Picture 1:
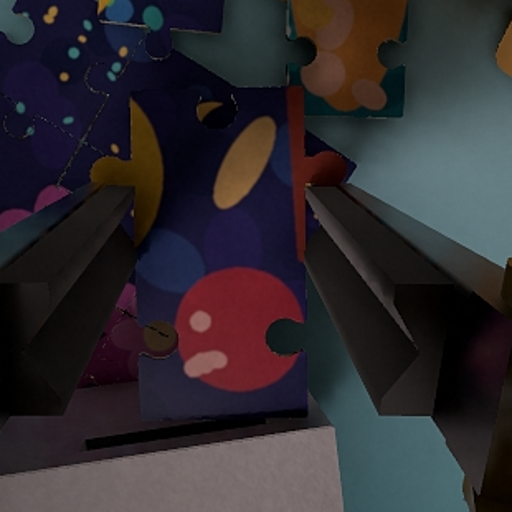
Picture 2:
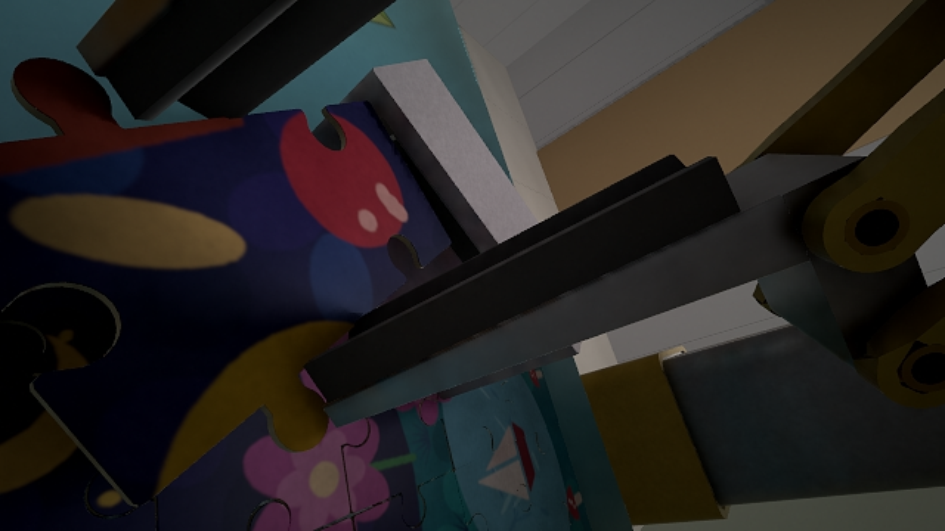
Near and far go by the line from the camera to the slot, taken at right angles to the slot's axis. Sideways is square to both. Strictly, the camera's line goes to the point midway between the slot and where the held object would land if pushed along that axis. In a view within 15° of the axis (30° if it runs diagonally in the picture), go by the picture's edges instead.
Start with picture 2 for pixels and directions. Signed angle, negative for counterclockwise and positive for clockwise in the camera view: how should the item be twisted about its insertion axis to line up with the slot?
-4°
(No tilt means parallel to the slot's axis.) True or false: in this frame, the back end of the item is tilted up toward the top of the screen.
True
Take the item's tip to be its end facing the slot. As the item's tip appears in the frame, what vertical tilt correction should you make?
Tip tilted up
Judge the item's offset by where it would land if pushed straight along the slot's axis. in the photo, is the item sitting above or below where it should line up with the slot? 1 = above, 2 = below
1
